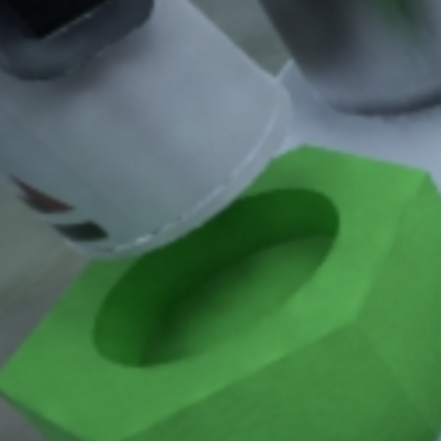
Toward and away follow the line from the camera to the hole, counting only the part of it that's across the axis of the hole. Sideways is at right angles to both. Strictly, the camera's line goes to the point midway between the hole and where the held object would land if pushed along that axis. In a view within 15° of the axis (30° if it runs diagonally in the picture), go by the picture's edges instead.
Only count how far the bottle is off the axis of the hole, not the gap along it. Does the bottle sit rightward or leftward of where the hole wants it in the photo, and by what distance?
Rightward, 5.7 mm
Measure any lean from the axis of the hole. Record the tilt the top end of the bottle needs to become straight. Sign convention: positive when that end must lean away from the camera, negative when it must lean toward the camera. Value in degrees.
3°
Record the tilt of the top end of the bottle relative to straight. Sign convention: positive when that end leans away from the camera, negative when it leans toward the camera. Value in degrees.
-3°
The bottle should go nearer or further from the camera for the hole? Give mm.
Nearer, 7.4 mm.
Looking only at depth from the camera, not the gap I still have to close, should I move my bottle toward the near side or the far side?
Toward the near side.
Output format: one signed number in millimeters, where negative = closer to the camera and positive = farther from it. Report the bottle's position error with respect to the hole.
7.4
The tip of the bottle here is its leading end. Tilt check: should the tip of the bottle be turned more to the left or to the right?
left
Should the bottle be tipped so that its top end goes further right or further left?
right
